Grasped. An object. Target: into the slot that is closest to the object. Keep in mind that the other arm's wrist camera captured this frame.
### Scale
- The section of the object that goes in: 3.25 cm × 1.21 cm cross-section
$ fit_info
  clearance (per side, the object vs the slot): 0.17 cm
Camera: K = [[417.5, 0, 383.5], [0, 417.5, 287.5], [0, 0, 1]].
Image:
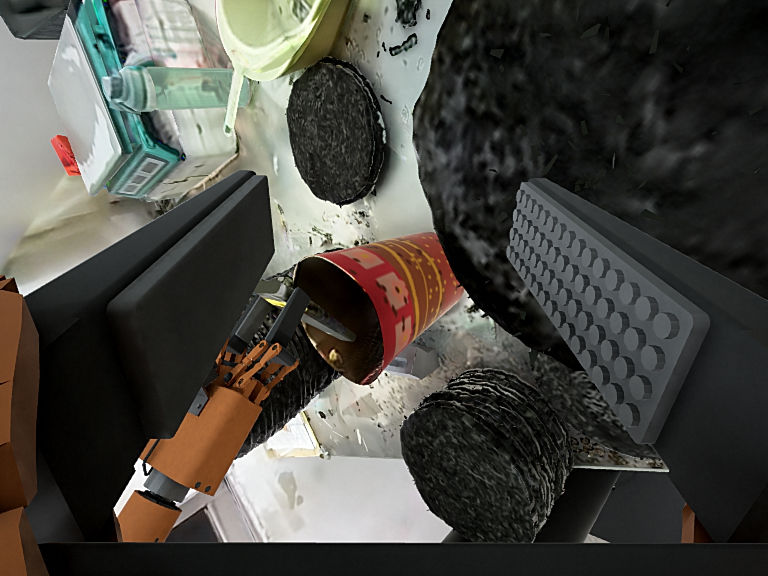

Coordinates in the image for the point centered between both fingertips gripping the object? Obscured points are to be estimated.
(287, 291)
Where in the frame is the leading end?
(347, 337)
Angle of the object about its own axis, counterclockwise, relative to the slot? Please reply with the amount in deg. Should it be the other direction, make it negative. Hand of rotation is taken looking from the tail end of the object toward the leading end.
0
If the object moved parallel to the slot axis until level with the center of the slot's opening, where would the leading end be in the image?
(403, 364)
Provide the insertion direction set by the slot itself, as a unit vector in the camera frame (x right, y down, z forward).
[0.58, 0.40, 0.72]
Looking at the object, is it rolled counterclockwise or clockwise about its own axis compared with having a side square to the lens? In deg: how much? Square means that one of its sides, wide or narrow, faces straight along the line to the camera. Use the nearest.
counterclockwise, 18 degrees
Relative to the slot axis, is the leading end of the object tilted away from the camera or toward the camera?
away
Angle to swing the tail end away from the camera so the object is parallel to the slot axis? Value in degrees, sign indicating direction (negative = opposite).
4
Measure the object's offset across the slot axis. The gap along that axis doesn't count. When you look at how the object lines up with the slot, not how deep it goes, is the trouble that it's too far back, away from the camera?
No
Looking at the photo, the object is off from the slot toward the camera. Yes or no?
Yes
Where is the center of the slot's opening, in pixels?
(397, 361)
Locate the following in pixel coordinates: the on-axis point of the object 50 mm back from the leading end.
(324, 322)
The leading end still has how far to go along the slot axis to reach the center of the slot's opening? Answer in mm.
Can't tell exactly at this size: about 84 to 151 mm. A closer look would help.
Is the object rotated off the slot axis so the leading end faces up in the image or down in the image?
down
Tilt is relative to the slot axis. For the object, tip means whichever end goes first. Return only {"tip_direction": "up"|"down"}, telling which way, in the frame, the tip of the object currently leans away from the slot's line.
{"tip_direction": "down"}
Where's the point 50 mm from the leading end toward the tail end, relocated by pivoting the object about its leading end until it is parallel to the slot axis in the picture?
(321, 324)
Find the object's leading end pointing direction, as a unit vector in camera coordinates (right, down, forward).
[0.50, 0.44, 0.75]
